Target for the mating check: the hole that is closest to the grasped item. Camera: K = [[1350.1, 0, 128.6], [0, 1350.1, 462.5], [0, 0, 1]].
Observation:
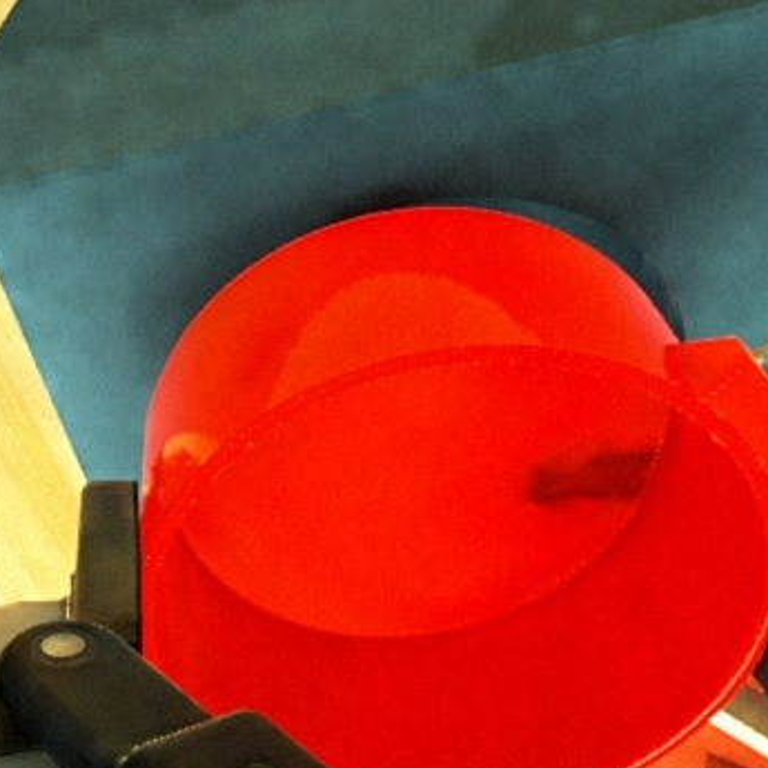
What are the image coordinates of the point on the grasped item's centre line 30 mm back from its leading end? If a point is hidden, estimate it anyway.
x=444, y=590

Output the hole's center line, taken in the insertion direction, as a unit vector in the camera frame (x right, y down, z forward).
[-0.04, -0.74, 0.67]

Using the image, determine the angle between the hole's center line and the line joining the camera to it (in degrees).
47.4 deg

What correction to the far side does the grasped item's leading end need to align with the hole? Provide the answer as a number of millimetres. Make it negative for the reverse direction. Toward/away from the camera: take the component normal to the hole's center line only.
9.2

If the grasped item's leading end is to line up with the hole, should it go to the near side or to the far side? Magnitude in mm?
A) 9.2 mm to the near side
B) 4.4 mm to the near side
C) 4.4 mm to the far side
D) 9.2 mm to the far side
D

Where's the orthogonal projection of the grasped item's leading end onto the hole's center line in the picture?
x=439, y=478

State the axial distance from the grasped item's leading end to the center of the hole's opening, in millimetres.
14.1 mm

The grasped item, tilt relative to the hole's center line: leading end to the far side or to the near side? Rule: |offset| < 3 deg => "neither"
far side

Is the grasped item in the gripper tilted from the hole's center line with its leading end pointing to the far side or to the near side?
far side

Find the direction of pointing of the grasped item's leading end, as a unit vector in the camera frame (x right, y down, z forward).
[0.02, -0.59, 0.81]

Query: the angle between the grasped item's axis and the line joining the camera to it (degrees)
36.6 deg

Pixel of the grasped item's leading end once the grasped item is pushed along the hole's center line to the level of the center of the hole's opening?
x=389, y=369

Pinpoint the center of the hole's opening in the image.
x=421, y=406

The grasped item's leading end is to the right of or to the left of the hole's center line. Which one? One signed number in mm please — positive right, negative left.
-3.0

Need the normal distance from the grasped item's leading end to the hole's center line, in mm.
9.7 mm
